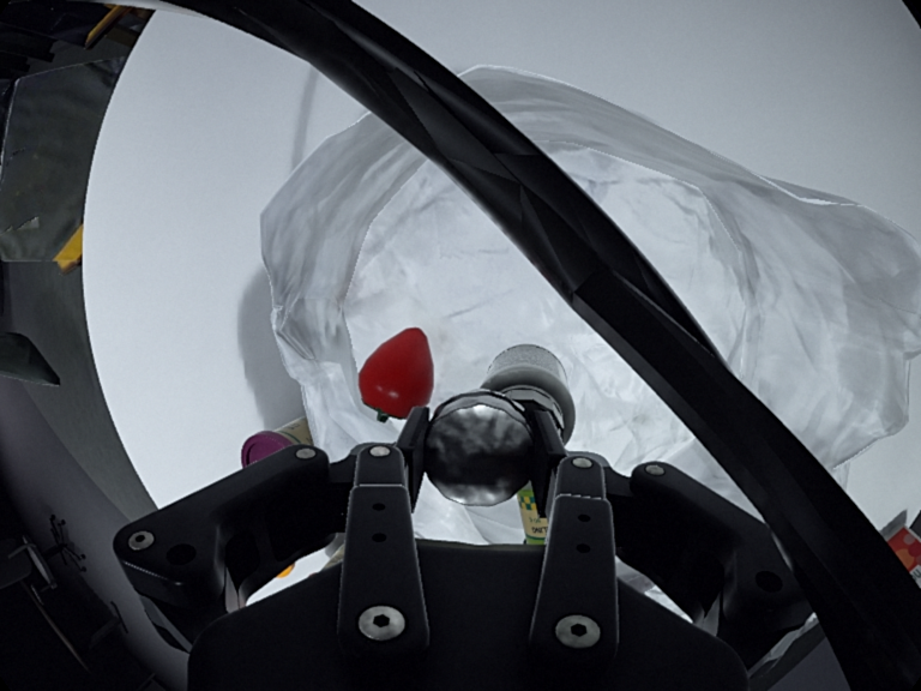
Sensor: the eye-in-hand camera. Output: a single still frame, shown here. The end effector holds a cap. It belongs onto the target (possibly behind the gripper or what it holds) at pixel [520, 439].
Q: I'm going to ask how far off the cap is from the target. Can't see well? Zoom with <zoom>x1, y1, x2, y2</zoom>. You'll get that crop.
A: <zoom>370, 310, 610, 550</zoom>
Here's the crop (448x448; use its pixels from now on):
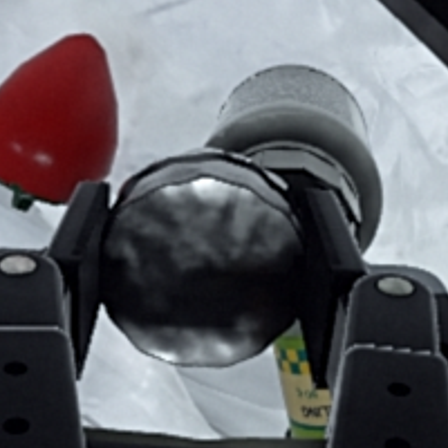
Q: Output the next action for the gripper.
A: Tilt the cap's tail end 6.7 degrees left and 2.7 degrees to the far side, pivoting on its leading end. Shift the cap 14.9 mm right. Then guide it straight on.
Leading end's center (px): [203, 246]
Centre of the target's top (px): [280, 242]
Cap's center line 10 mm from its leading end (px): [202, 267]
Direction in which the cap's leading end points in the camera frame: [0.07, -0.16, 0.99]
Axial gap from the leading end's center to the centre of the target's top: 9.6 mm
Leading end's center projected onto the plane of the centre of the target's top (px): [210, 227]
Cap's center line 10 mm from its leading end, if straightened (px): [195, 268]
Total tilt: 7.2 degrees
